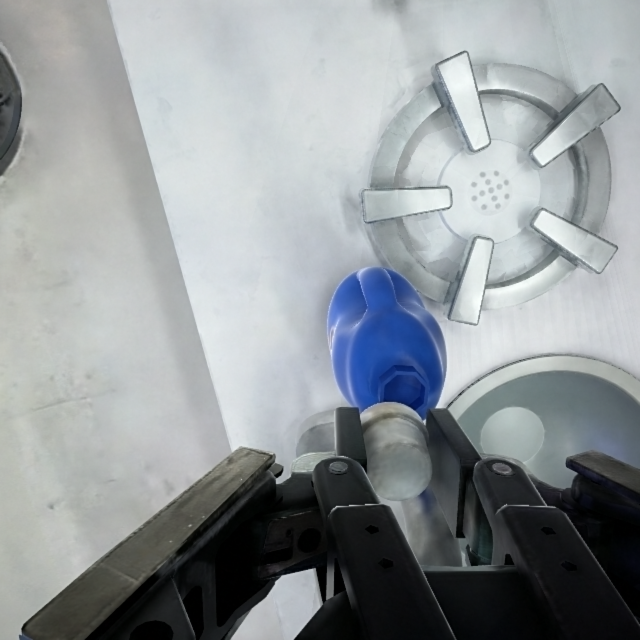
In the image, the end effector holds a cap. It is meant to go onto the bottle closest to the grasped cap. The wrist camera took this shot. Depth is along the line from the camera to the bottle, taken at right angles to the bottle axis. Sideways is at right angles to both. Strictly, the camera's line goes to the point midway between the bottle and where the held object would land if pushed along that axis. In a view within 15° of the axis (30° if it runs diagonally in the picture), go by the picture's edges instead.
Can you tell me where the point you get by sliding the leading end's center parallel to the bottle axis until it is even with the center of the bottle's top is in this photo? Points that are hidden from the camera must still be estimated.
(377, 401)

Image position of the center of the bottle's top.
(404, 394)

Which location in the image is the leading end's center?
(388, 436)

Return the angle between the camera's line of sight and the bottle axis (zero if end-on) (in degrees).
23 deg

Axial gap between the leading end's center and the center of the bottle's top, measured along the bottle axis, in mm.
31.4 mm

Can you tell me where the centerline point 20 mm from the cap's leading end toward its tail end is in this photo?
(397, 466)

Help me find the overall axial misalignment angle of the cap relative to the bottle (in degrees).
0 deg
